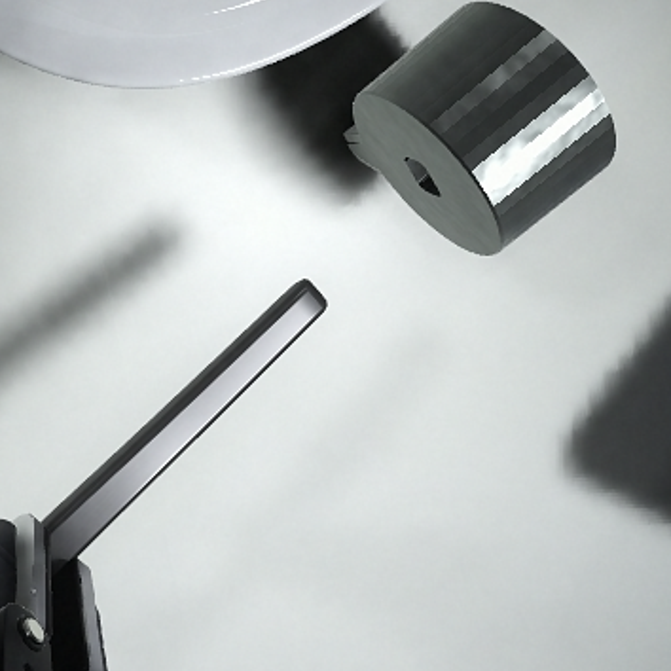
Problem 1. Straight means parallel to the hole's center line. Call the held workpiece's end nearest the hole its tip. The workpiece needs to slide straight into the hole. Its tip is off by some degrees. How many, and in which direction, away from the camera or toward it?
9 degrees, away from the camera.

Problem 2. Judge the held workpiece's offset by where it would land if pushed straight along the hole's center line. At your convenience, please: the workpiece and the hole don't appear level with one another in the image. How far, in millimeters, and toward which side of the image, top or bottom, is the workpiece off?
Toward the bottom, 5.0 mm

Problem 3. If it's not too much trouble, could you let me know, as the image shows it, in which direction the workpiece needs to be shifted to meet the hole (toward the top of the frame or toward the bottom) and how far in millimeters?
Toward the top of the frame, 5.0 mm

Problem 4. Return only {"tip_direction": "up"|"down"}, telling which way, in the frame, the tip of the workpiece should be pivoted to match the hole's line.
{"tip_direction": "down"}

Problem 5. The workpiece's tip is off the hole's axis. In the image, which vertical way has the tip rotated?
Up

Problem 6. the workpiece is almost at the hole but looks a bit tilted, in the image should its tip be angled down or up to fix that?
its tip should be angled down.

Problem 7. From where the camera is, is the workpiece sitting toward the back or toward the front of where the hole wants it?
front

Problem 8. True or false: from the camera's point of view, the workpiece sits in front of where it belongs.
True

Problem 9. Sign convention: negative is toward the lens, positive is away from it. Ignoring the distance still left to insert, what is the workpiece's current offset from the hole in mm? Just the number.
-7.7
